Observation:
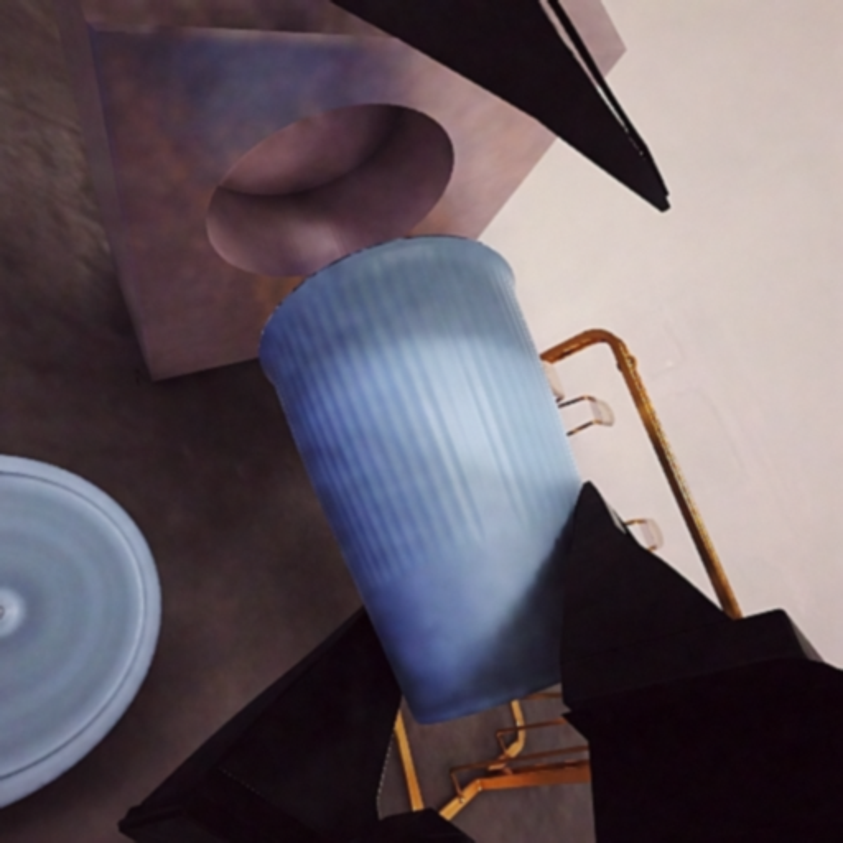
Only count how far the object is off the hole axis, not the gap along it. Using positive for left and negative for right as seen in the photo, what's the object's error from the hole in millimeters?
-0.9 mm

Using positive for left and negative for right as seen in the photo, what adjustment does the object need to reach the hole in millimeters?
+0.9 mm

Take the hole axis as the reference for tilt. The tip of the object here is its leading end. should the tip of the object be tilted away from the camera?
no
